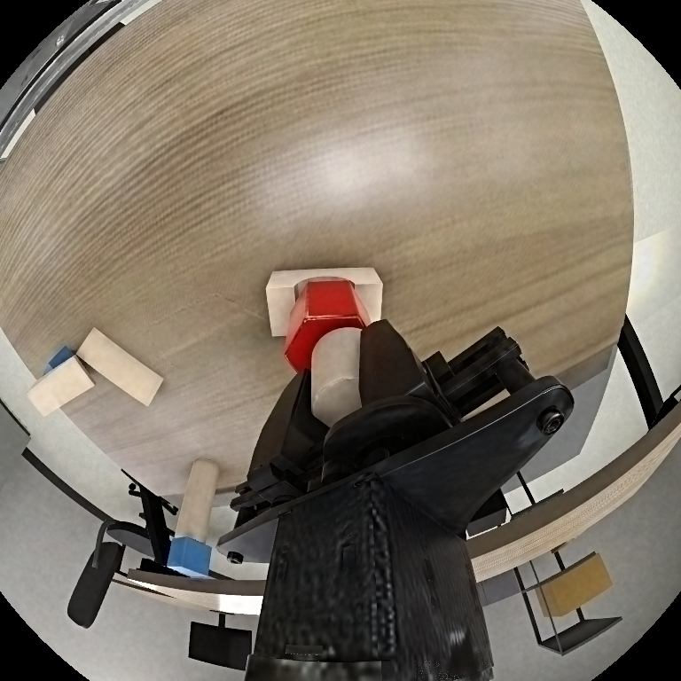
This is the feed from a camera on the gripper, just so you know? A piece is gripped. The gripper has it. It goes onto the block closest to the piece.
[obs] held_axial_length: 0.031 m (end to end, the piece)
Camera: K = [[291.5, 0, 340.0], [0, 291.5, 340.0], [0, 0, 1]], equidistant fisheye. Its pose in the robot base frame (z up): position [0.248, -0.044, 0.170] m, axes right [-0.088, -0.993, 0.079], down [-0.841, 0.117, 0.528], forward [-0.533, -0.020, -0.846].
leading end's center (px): [346, 357]
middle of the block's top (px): [332, 356]
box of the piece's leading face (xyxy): [311, 326, 381, 384]
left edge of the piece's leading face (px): [312, 361]
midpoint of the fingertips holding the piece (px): [351, 370]
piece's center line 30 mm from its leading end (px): [355, 408]
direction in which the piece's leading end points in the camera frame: [-0.07, -0.52, 0.85]
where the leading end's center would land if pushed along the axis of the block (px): [346, 353]
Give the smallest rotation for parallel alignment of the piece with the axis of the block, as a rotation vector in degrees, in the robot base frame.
[0, 0, 0]
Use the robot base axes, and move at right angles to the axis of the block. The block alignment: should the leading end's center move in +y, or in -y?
+y
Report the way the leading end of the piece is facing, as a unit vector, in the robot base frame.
[0.00, -0.01, -1.00]
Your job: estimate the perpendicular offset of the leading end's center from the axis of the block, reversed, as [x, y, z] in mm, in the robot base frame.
[-0.6, 5.8, 0.0]
